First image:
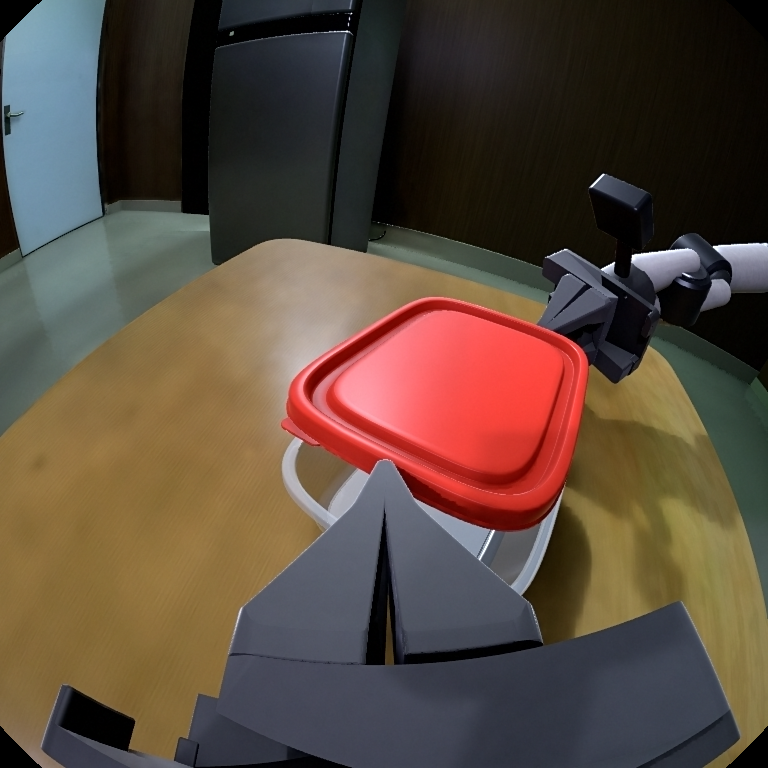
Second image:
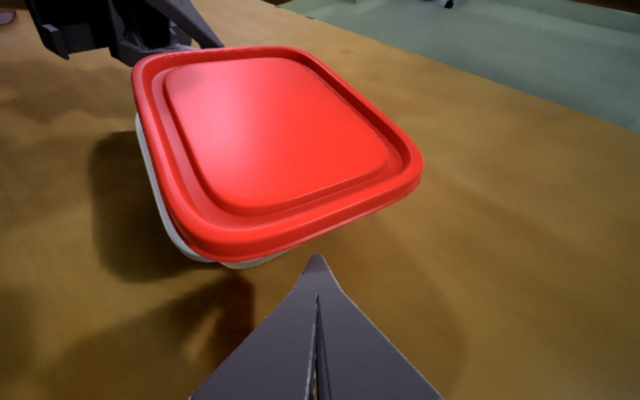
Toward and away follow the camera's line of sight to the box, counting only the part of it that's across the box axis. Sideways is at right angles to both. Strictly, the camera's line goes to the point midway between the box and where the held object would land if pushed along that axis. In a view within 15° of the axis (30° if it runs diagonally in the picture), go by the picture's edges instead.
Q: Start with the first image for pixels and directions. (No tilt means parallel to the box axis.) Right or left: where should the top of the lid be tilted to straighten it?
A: right
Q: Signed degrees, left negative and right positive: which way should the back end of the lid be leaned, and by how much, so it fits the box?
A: +7°
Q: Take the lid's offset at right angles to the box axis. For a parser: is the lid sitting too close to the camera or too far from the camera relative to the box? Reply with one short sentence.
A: It is too far from the camera.
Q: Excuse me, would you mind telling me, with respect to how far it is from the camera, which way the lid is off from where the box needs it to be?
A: Too far from the camera
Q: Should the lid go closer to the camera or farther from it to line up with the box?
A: Closer
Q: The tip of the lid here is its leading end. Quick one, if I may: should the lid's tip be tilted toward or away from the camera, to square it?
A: Away
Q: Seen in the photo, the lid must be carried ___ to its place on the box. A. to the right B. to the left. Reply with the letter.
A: A
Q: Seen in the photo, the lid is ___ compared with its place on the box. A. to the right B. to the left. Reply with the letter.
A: B
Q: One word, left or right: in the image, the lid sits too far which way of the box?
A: left
